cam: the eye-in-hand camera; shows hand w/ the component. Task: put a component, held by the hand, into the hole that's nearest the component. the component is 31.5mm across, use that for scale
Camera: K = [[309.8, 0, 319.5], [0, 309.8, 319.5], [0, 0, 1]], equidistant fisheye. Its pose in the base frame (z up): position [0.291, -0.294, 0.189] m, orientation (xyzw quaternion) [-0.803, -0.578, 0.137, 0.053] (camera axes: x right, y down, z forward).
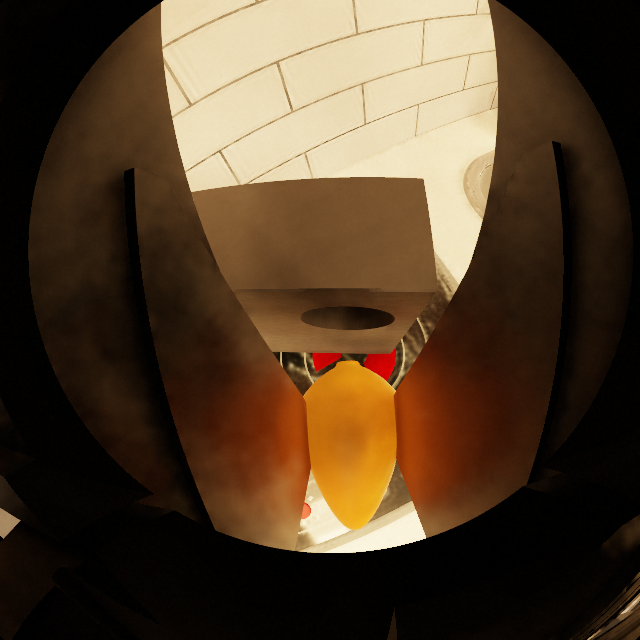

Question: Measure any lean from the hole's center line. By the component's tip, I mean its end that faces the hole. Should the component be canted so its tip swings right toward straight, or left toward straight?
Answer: Right
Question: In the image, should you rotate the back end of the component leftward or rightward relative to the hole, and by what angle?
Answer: Leftward, 5°
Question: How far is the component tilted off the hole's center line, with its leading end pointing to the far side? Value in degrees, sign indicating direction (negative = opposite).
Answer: 0
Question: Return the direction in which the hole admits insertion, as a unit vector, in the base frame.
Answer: [-0.94, 0.34, 0.00]
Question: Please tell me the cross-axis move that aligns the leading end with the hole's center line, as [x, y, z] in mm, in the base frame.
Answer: [-0.1, -0.4, -1.7]
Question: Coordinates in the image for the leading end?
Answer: (347, 361)
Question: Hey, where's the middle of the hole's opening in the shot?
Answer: (347, 319)
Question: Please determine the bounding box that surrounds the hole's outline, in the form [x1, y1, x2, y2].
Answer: [299, 306, 394, 330]
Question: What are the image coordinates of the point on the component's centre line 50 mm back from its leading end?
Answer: (355, 510)
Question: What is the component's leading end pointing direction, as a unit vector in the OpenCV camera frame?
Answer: [-0.05, -0.97, 0.25]
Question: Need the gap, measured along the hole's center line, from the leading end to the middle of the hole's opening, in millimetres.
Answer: 14 mm
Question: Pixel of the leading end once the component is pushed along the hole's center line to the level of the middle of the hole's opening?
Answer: (348, 318)
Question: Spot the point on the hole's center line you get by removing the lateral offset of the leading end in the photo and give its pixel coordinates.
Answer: (346, 361)
